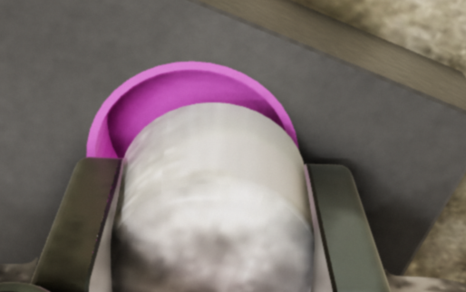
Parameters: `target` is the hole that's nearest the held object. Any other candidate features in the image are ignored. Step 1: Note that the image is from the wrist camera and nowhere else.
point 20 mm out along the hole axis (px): (185, 230)
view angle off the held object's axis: 33°
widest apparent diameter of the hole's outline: 196 px
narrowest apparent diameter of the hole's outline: 172 px
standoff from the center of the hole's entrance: 4.7 mm
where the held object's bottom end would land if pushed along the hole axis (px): (213, 170)

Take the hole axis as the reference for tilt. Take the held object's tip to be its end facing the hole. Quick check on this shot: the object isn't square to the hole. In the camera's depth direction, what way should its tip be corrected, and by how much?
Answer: Away from the camera, 3°

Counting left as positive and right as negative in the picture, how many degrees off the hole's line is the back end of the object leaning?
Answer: -2°

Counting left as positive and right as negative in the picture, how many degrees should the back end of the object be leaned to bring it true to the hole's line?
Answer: 2°
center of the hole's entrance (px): (193, 160)
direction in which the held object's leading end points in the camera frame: [-0.03, -0.44, 0.90]

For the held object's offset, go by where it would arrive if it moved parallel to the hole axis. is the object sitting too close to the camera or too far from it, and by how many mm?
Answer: too far from the camera, 1.5 mm
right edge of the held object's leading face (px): (305, 190)
